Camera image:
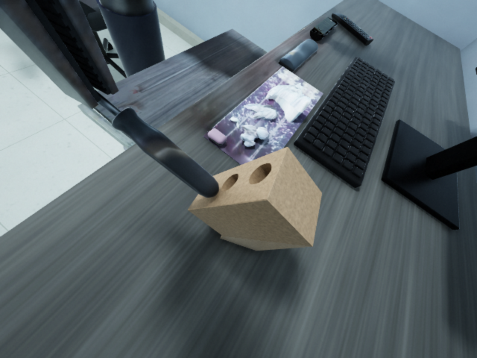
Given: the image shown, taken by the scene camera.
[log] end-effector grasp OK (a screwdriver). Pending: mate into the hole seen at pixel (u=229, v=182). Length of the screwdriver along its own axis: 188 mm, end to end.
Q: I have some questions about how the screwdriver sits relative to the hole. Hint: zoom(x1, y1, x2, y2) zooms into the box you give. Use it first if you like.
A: zoom(140, 130, 250, 240)
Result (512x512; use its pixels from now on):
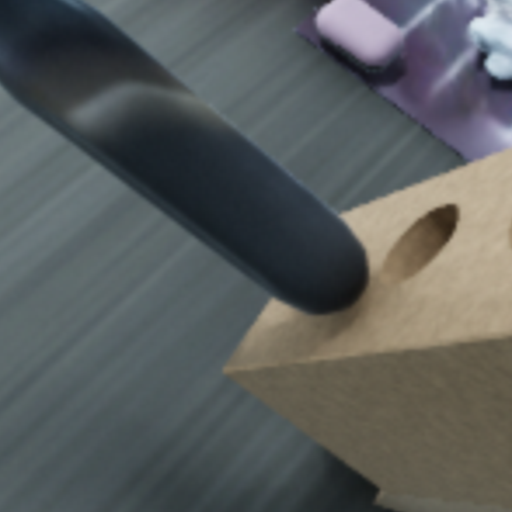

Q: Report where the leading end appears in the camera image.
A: (355, 295)

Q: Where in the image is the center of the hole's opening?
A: (419, 244)

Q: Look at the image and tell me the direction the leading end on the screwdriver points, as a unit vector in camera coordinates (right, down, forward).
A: [0.67, 0.62, 0.41]

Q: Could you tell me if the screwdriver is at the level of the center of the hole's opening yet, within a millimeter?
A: Yes

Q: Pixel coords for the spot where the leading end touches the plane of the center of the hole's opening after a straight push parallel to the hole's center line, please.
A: (357, 297)

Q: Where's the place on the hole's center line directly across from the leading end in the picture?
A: (417, 242)

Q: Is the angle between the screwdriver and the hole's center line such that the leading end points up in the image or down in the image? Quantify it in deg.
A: 2° up

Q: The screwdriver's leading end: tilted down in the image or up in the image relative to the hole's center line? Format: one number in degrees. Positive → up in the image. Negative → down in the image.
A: +2

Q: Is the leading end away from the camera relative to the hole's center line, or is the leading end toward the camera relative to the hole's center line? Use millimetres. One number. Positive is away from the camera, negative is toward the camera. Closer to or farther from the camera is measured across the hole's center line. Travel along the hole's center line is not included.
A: +5

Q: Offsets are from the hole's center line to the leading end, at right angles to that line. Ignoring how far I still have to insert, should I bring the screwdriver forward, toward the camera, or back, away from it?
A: I should bring it forward.
